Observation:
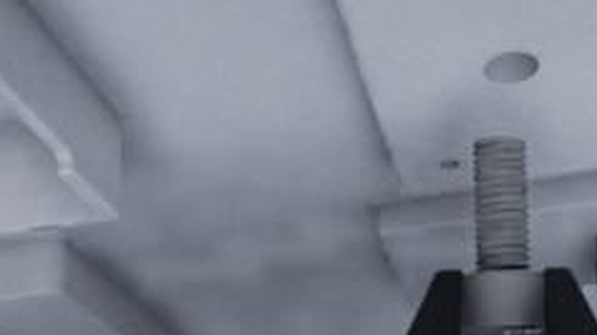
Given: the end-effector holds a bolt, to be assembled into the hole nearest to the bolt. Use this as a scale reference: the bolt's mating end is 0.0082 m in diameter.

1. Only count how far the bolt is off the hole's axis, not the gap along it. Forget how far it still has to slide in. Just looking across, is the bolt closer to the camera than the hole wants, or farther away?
closer

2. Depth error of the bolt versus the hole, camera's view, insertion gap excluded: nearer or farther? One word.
nearer

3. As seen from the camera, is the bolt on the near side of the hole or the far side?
near

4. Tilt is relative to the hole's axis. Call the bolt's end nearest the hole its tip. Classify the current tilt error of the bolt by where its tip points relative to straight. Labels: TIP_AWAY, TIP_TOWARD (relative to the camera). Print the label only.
TIP_TOWARD

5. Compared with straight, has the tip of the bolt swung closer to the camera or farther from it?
closer

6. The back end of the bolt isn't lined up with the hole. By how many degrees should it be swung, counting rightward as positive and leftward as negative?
+7°

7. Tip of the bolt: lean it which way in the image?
Left

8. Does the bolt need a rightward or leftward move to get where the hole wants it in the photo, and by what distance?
Rightward, 3.6 mm
